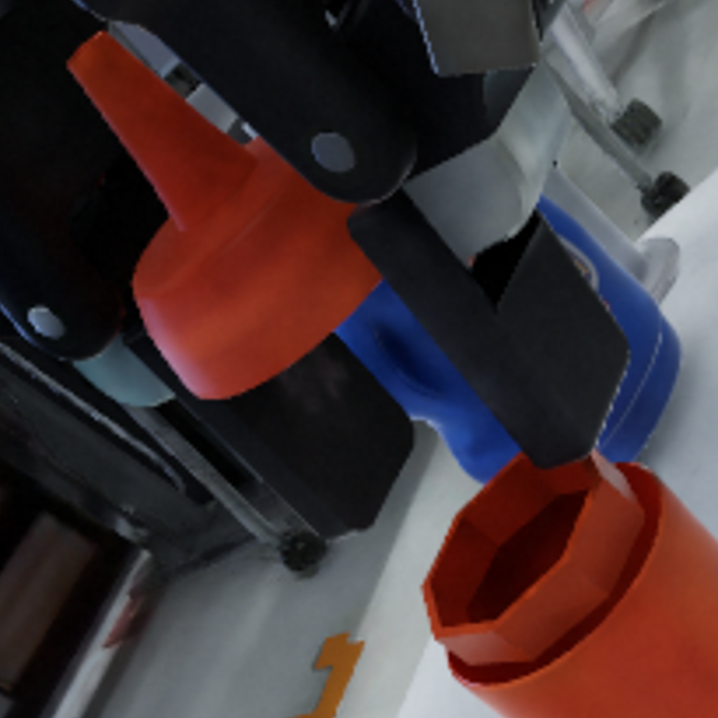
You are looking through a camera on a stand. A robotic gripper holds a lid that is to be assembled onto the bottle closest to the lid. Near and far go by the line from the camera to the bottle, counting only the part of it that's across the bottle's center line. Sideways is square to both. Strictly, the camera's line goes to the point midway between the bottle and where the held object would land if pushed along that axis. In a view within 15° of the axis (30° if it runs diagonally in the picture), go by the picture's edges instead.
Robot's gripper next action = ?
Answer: Tilt the lid's tail end 4° toward the bottom of the picture and 4° to the far side, pivoting on its leading end. Shift the lid 7.5 mm toward the bottom of the picture and 13.6 mm to the near side. Then slide it straight on.
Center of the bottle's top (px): (508, 535)
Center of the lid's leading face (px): (306, 284)
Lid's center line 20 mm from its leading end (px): (170, 151)
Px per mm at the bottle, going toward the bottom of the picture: 8.5
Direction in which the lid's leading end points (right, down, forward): [0.58, 0.58, 0.57]
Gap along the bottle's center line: 33.3 mm
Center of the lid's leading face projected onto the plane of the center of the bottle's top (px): (509, 456)
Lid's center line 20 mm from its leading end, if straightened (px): (159, 158)
